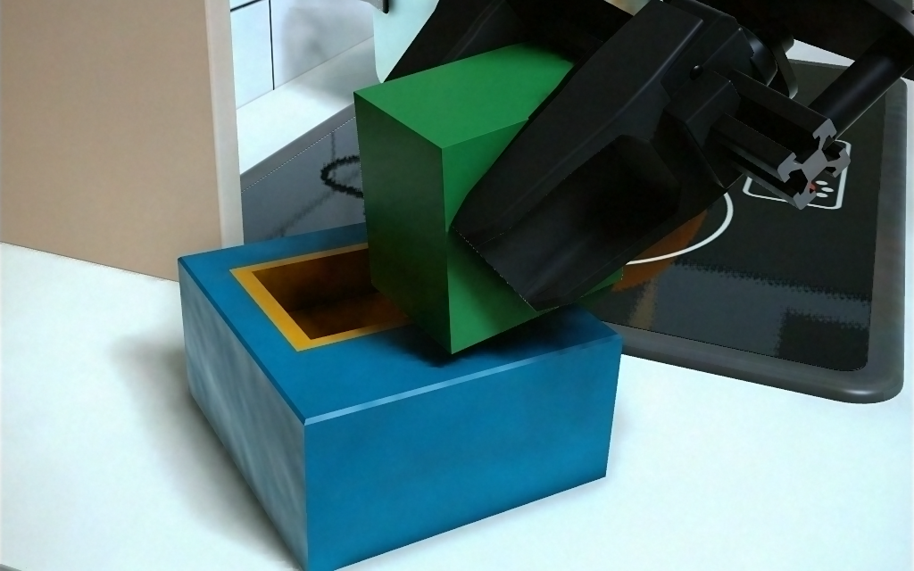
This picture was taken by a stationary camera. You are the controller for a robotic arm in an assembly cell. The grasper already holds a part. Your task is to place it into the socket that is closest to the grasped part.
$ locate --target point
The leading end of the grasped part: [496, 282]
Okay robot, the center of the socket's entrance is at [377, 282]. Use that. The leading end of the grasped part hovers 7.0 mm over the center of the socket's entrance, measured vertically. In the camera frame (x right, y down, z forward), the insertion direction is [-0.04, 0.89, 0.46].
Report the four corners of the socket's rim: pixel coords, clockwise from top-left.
[251, 271], [433, 235], [506, 293], [310, 339]
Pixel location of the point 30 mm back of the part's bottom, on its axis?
[493, 130]
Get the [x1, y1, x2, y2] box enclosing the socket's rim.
[251, 235, 506, 339]
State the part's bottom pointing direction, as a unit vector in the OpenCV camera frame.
[0.04, 0.83, 0.56]
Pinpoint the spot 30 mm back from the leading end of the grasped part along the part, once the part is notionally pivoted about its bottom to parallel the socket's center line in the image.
[506, 123]
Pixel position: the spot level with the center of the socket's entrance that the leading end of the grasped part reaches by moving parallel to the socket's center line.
[494, 315]
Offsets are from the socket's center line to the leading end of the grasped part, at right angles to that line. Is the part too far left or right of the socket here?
right
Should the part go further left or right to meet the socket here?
left
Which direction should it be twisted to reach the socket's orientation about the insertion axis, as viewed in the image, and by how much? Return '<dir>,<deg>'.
clockwise,4.3
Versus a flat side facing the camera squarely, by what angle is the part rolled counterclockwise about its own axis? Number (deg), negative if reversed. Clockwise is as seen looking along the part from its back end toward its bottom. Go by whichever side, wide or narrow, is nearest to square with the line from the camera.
+35.2
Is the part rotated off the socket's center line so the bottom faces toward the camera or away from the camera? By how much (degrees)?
away, 6.6°
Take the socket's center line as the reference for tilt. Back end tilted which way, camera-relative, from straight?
Toward the camera.
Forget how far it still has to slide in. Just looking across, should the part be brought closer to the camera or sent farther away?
farther away
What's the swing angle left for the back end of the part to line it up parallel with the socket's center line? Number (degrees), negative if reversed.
-4.3
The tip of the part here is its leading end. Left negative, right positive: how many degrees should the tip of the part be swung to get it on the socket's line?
-4.3°
